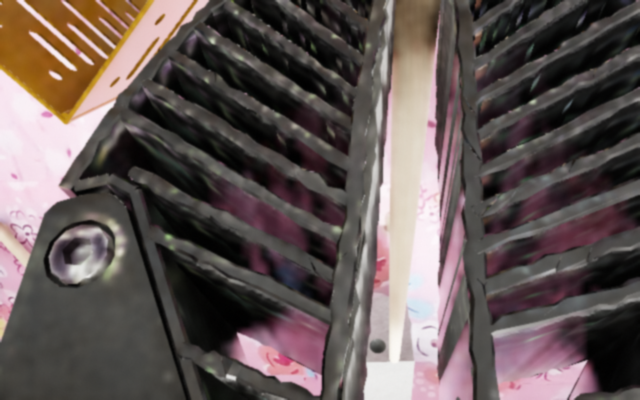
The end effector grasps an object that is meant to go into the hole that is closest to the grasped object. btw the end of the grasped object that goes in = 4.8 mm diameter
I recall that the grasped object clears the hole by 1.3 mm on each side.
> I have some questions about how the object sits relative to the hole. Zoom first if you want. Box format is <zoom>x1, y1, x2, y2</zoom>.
<zoom>350, 300, 450, 400</zoom>
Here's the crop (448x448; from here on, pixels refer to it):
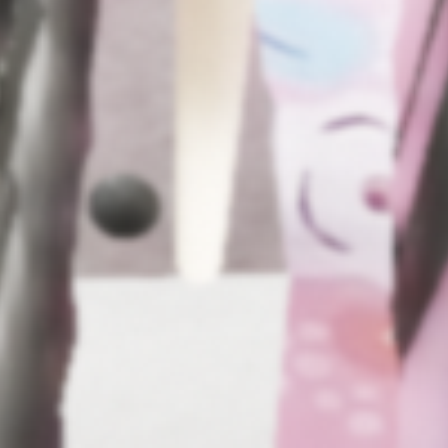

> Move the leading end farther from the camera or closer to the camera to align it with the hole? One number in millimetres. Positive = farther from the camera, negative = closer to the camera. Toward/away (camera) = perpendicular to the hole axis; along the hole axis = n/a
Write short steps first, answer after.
Leading end at (198, 263), hole at (124, 206)
Gap along the axis ≈ 3.2 mm
Pushed straight in, it lands at (197, 279)
Its miss has a component of 69.4 px closer to the camera
Scale that way ≈ 9.14 px/mm
Offset = 69.4 / 9.14 = 7.6 mm
Answer: +7.6

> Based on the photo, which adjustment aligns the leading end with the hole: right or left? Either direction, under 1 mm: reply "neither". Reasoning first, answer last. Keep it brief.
Leading end at (198, 263), hole at (124, 206)
Gap along the axis ≈ 3.2 mm
Pushed straight in, it lands at (197, 279)
Its miss has a component of 74.6 px right
Scale that way ≈ 10.12 px/mm
Offset = 74.6 / 10.12 = 7.4 mm
Answer: Left

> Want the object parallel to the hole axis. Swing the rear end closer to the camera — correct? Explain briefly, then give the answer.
If it were straight, the object would be seen about 28° from end-on
It's seen about 15° from end-on
Its rear end leans 28 - 15 = 13° closer to the camera, so its leading end points farther from the camera
Answer: No

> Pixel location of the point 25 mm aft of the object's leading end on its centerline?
(202, 188)

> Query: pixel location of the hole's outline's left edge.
(87, 204)

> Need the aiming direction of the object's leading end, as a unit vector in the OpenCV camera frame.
[0.10, 0.52, 0.85]

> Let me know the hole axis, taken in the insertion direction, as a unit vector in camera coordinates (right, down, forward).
[0.08, 0.70, 0.71]

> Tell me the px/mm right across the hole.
10.0

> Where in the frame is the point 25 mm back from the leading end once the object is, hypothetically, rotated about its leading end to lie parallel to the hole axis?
(203, 126)
